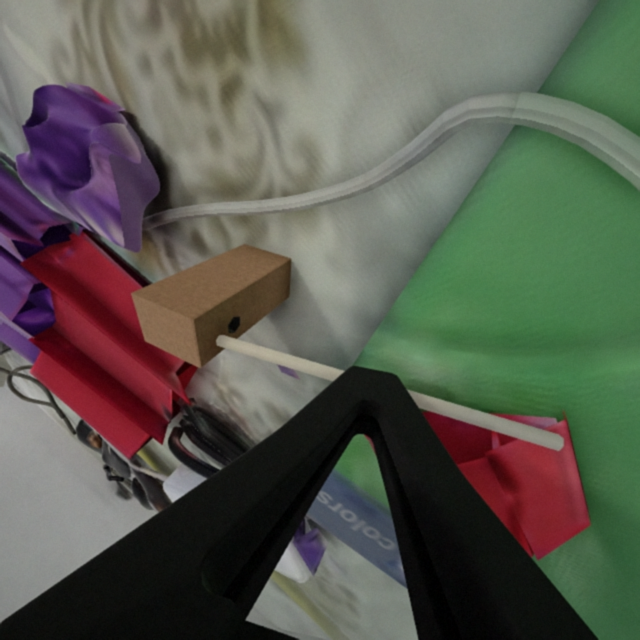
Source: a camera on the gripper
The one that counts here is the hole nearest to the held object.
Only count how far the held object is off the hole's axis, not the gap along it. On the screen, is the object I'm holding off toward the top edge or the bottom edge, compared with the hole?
bottom
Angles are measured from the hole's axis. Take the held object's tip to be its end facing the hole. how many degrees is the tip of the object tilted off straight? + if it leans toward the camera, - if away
+2.2°
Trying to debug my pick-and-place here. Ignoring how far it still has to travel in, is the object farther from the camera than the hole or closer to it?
Closer
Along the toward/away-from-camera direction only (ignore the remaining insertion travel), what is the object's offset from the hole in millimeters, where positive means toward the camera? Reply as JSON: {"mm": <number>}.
{"mm": 5.6}
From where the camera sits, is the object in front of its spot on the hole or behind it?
in front
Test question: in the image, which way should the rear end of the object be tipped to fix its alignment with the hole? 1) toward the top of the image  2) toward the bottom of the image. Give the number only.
2
